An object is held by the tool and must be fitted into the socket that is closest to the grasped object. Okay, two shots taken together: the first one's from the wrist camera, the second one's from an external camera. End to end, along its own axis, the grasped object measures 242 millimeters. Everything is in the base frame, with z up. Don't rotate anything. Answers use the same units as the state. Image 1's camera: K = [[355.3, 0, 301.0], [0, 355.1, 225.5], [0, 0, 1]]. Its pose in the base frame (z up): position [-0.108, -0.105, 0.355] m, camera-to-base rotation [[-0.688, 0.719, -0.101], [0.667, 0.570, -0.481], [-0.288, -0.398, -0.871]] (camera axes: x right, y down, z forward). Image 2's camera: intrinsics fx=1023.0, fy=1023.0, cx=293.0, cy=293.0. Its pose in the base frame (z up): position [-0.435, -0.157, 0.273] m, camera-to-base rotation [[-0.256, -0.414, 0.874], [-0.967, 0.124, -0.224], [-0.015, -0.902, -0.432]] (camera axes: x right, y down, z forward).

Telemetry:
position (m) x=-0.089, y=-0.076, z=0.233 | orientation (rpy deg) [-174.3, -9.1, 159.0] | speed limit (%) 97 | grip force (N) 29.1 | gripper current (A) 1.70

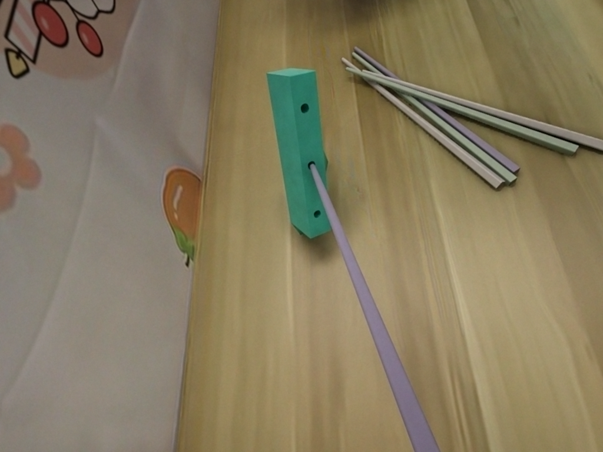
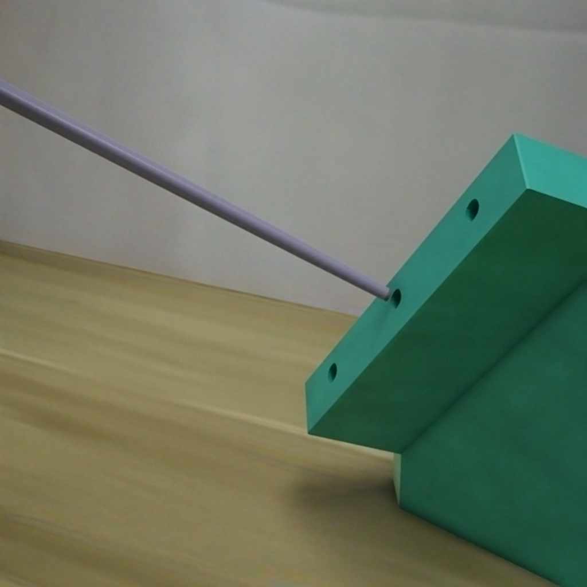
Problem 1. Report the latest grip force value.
29.1 N
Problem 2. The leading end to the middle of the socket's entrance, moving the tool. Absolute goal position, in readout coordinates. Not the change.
x=-0.089, y=-0.078, z=0.232
